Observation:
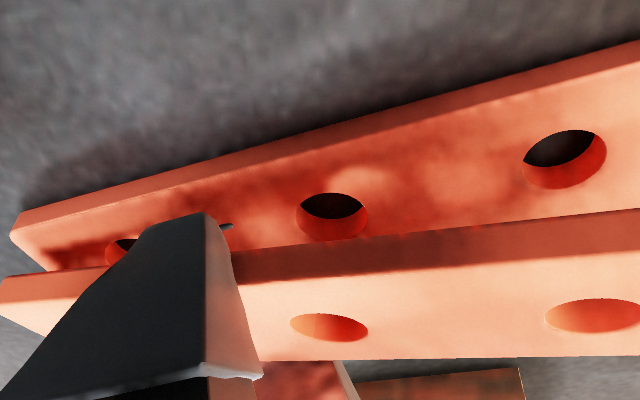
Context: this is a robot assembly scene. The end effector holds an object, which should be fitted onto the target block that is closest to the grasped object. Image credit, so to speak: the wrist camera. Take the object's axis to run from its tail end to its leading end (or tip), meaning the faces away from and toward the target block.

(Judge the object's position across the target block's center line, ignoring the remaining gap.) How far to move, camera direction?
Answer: 1.7 mm toward the camera.
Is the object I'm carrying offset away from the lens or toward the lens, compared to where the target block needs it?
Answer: It's offset away from the lens.
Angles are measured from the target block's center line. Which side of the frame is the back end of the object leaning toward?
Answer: Left
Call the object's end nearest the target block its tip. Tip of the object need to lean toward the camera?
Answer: No
